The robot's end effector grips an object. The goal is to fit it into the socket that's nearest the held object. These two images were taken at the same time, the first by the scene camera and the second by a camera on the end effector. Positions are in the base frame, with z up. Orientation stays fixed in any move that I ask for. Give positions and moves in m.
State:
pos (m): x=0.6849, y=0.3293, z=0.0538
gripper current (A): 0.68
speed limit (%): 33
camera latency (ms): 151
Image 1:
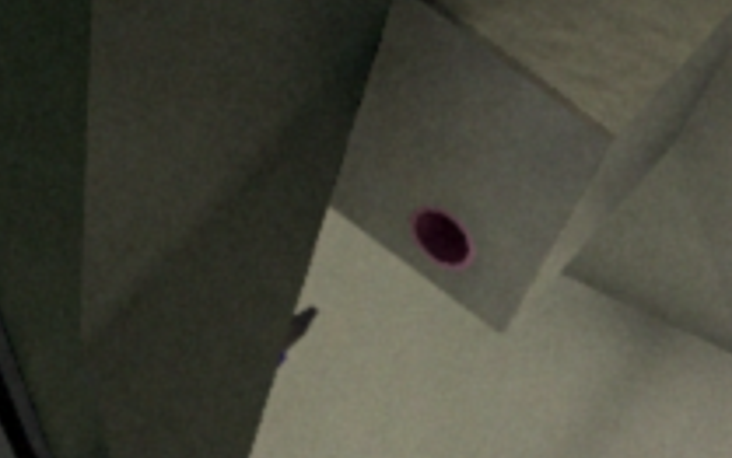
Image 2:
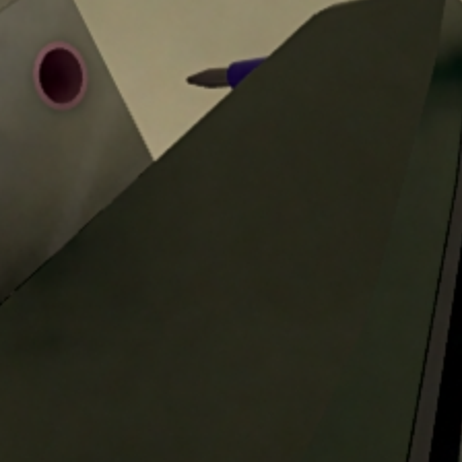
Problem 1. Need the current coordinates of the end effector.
x=0.6849, y=0.3293, z=0.0538
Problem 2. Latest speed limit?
33%
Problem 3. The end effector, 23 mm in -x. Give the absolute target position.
x=0.6619, y=0.3293, z=0.0538
